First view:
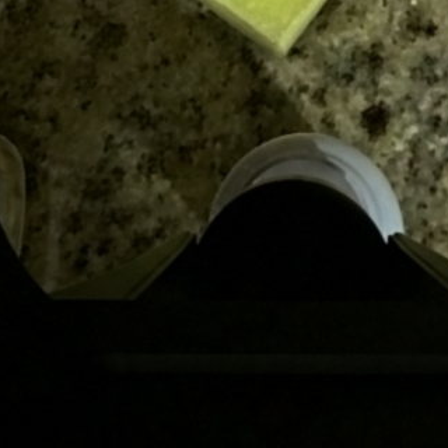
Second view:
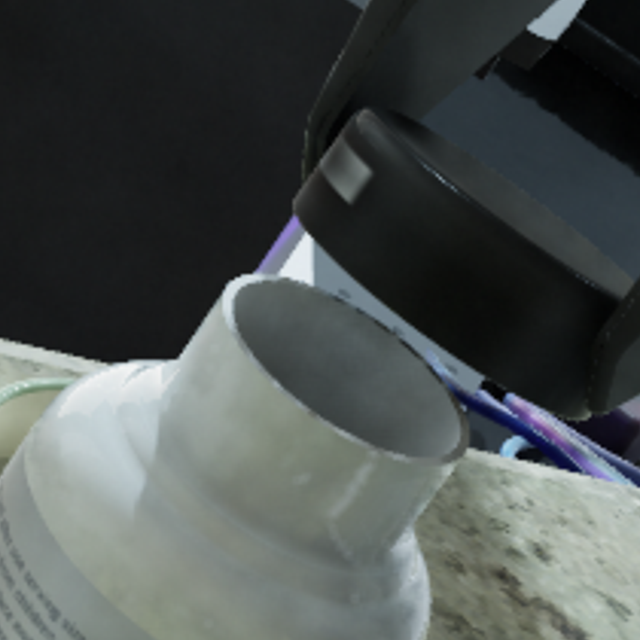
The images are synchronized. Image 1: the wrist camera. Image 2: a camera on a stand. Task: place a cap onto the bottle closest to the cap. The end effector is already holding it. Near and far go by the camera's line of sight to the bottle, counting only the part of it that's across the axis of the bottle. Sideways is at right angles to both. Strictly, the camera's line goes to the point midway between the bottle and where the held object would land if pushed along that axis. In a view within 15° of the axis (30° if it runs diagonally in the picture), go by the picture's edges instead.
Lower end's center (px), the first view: [292, 275]
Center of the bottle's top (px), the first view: [300, 227]
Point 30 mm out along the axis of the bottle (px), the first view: [291, 215]
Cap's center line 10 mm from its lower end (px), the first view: [292, 286]
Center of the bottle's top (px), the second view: [347, 367]
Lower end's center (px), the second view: [438, 310]
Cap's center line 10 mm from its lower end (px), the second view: [492, 238]
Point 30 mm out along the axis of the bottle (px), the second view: [498, 152]
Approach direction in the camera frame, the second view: [-0.49, 0.75, 0.44]
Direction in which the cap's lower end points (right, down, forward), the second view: [-0.57, 0.79, 0.23]
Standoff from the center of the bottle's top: 8.0 mm
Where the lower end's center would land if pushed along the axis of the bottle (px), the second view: [399, 365]
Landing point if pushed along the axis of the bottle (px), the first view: [294, 275]
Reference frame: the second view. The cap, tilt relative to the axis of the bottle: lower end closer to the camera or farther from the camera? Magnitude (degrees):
13° closer
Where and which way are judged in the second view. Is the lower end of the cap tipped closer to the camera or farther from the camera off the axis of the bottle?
Closer
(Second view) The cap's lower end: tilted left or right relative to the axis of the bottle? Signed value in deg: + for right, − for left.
-1
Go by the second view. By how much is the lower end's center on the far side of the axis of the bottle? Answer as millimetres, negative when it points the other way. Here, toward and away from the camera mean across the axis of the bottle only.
8.8
